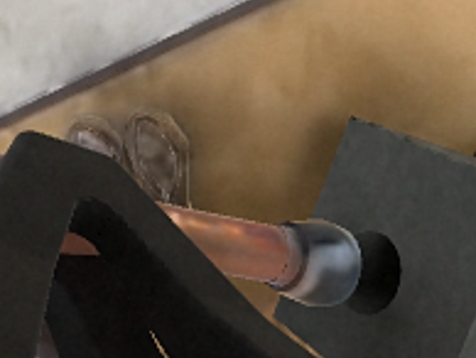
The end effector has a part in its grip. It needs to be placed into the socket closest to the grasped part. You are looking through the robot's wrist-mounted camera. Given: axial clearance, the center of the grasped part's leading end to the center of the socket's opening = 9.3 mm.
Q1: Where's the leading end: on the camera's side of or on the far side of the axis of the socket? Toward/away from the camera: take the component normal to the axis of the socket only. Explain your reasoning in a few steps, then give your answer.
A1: Leading end at (340, 267), socket at (367, 272)
Gap along the axis ≈ 9.3 mm
Pushed straight in, it lands at (378, 274)
Its miss has a component of 10.6 px towards the camera
Scale that way ≈ 4.49 px/mm
Offset = 10.6 / 4.49 = 2.4 mm
So: Camera's side
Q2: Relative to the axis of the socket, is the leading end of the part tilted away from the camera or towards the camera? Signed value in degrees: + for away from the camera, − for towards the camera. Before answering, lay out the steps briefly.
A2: Leading end at (340, 267)
20 mm back along its center line: (247, 249)
If it were straight, that would be at (248, 249)
The difference has a component of 1.6 px away from the camera
At about 4.25 px/mm, that's 1.6 / 4.25 = 0.4 mm
Its tail end leans asin(0.4 / 20) = 1° that way, so its leading end points towards the camera
So: -1
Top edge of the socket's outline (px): (374, 230)
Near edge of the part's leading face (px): (367, 272)
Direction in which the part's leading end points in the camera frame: [0.82, 0.23, 0.53]
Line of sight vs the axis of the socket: 42°
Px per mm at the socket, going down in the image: 5.8
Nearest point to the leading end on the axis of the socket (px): (330, 265)
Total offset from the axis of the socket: 2.4 mm
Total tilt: 1°
